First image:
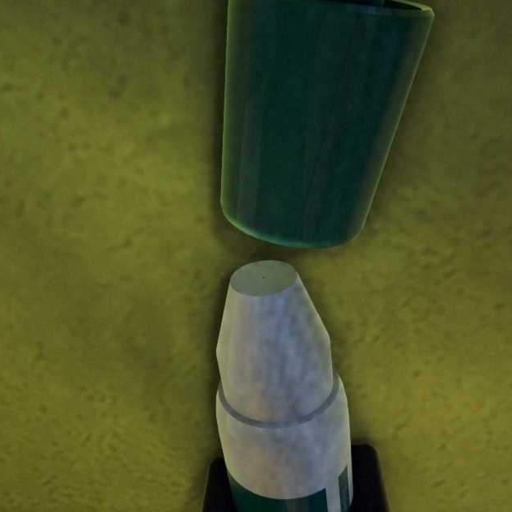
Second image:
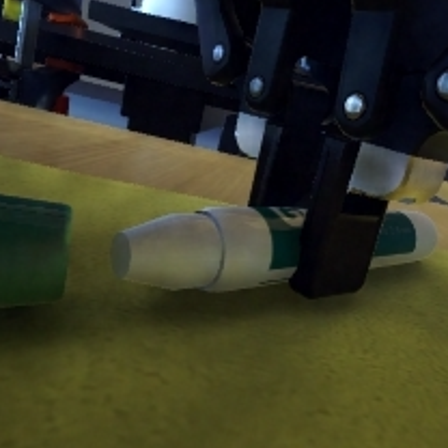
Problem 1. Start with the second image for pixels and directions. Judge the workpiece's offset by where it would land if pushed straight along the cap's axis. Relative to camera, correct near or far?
Far
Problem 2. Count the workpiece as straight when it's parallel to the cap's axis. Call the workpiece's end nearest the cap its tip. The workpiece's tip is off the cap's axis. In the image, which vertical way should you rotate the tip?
Up
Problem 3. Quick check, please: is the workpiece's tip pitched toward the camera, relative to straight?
Yes
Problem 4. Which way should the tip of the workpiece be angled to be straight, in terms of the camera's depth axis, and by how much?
Away from the camera, 14°
